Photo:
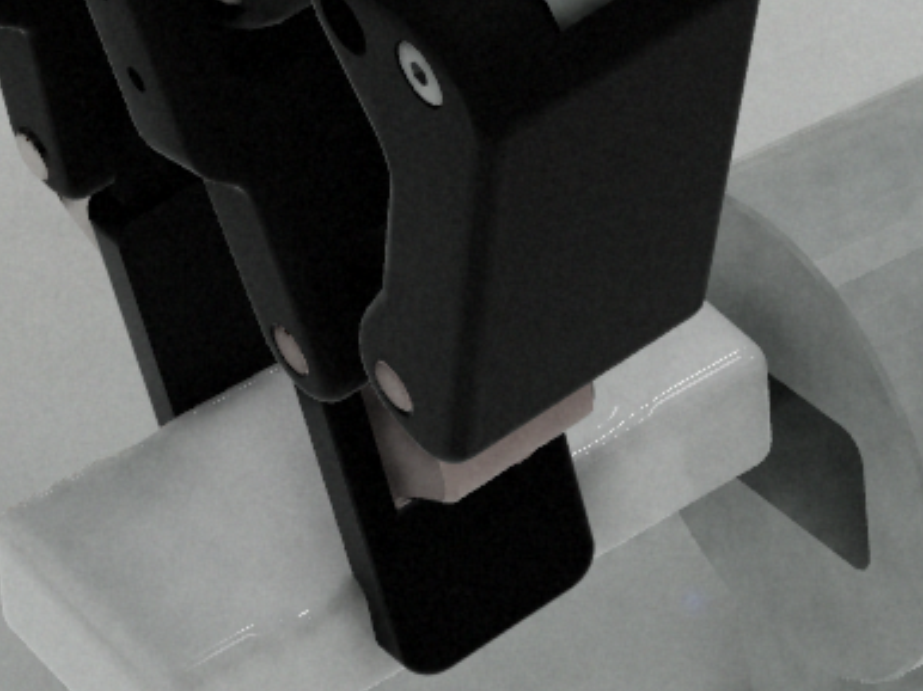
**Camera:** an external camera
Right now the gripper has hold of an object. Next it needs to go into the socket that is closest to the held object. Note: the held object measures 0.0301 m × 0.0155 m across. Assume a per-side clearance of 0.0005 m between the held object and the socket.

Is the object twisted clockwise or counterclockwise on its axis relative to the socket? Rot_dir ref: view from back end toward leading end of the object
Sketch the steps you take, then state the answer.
Across its leading end, its midline runs from (592, 240) to (780, 404)
Matched to the socket, that would run from (594, 258) to (779, 385)
So it's rolled about 9° clockwise
Final answer: clockwise

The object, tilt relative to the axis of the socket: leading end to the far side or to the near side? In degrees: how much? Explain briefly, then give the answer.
Leading end at (685, 321)
50 mm back along its center line: (259, 558)
If it were straight, that would be at (246, 526)
The difference has a component of 3.0 px to the far side
At about 3.93 px/mm, that's 3.0 / 3.93 = 0.8 mm
Its back end leans asin(0.8 / 50) = 1° that way, so its leading end points to the near side
Final answer: 1° to the near side

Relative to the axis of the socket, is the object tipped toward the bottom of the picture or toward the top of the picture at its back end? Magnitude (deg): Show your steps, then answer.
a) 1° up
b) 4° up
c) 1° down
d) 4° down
Leading end at (685, 321)
50 mm back along its center line: (259, 558)
If it were straight, that would be at (246, 526)
The difference has a component of 34.2 px toward the bottom of the picture
At about 10.81 px/mm, that's 34.2 / 10.81 = 3.2 mm
Its back end leans asin(3.2 / 50) = 4° that way, so its leading end points toward the top of the picture
Final answer: d

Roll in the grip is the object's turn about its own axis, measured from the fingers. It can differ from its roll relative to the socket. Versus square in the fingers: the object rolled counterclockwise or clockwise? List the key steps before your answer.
Across its leading end, its midline runs from (592, 240) to (780, 404)
Square in the fingers, that would run from (594, 258) to (779, 386)
So it's rolled about 9° clockwise
Final answer: clockwise

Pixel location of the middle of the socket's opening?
(769, 438)

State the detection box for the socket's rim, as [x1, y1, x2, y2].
[670, 300, 871, 580]

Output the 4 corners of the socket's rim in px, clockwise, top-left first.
(670, 300), (862, 441), (871, 580), (681, 436)

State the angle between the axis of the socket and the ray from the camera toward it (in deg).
63

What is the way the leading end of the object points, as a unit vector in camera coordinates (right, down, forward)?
[0.80, -0.44, 0.40]

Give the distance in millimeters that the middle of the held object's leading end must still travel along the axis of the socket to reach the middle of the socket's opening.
3.3 mm

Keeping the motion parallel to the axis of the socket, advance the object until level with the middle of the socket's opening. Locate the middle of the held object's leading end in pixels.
(713, 308)

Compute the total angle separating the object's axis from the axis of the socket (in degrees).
4
